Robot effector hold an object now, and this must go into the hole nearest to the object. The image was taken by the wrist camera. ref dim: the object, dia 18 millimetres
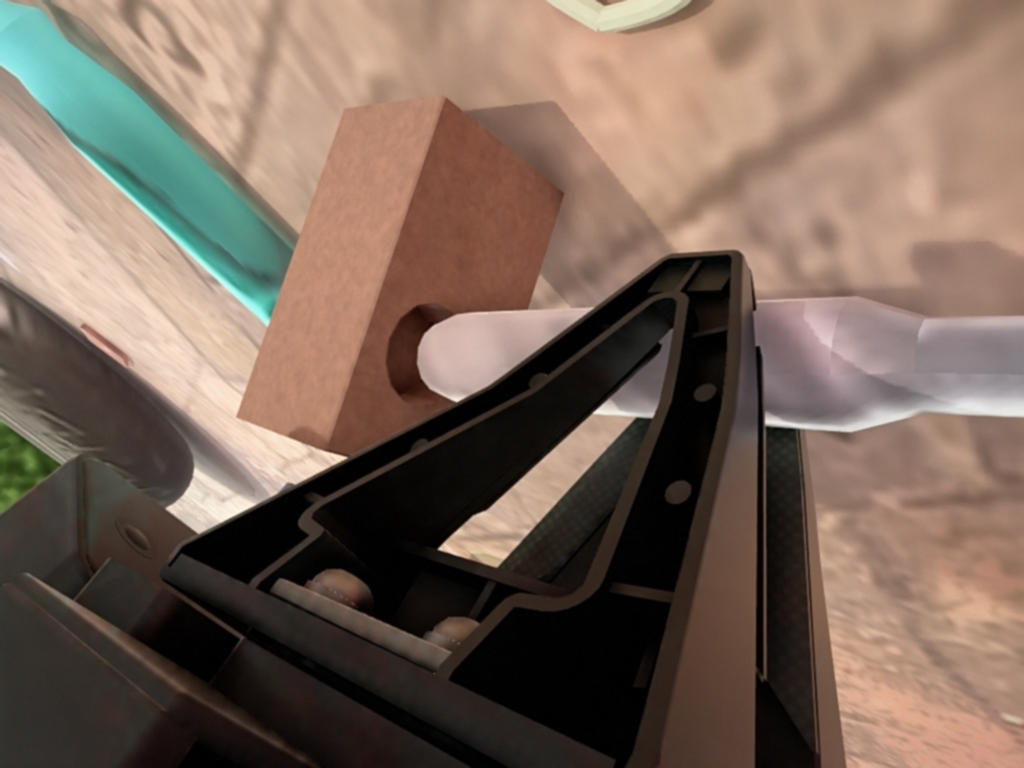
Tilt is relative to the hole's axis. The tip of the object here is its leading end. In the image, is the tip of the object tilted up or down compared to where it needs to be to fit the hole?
down
